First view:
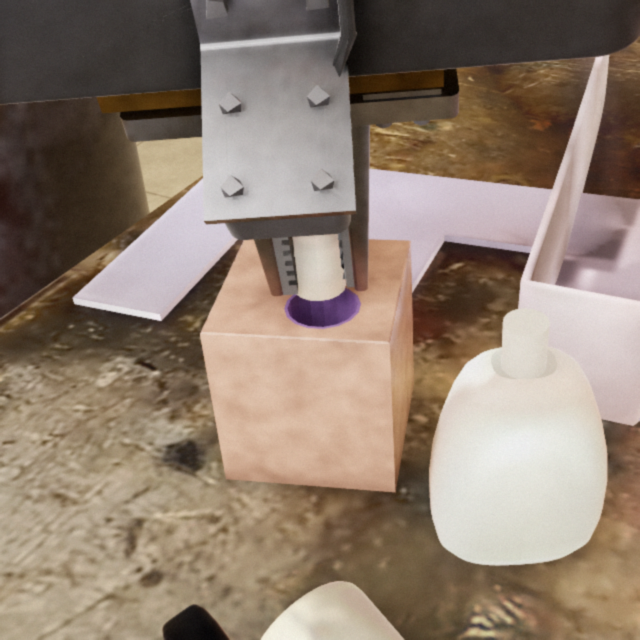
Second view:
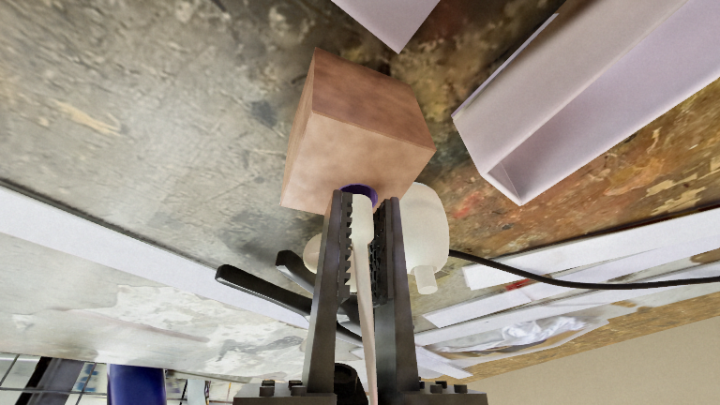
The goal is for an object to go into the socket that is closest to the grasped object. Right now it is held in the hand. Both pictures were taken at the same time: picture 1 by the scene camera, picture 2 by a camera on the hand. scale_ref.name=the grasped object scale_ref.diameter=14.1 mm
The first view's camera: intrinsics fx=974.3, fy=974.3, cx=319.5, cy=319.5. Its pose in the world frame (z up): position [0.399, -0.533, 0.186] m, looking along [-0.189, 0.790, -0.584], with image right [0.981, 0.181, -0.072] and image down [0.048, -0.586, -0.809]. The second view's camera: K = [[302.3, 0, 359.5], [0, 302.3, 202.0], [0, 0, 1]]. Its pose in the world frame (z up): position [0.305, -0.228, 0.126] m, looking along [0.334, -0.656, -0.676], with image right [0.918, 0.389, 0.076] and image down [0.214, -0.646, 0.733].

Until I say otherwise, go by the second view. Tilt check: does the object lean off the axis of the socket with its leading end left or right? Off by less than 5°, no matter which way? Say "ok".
ok
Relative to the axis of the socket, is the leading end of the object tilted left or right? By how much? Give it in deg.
0°
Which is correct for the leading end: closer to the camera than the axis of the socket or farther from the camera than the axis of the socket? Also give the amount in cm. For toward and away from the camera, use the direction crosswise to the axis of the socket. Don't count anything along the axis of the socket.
closer, 0.19 cm
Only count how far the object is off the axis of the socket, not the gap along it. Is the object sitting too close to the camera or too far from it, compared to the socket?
Too close
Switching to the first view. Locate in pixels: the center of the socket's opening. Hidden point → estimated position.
(322, 306)
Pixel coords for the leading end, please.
(319, 286)
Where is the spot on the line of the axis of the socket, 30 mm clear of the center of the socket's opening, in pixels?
(314, 211)
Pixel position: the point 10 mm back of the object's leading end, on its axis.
(316, 255)
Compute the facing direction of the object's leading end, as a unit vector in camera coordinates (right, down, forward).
[0.08, 0.82, 0.57]
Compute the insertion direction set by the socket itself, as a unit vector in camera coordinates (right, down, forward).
[0.07, 0.81, 0.58]
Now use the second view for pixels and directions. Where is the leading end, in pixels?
(355, 205)
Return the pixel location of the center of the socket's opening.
(355, 199)
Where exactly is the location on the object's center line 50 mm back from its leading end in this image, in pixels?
(365, 317)
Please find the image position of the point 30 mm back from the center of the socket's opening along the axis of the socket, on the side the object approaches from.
(360, 255)
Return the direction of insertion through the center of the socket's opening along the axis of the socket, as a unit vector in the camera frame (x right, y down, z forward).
[-0.08, -0.73, 0.68]
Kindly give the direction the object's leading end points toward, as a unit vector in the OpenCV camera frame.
[-0.08, -0.72, 0.68]
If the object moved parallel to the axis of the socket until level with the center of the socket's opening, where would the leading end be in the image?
(355, 196)
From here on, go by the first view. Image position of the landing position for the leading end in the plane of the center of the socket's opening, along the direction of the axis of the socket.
(321, 302)
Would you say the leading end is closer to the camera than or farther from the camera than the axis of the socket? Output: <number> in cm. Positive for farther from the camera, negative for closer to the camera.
0.19
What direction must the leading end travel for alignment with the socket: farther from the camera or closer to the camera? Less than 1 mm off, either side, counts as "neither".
closer
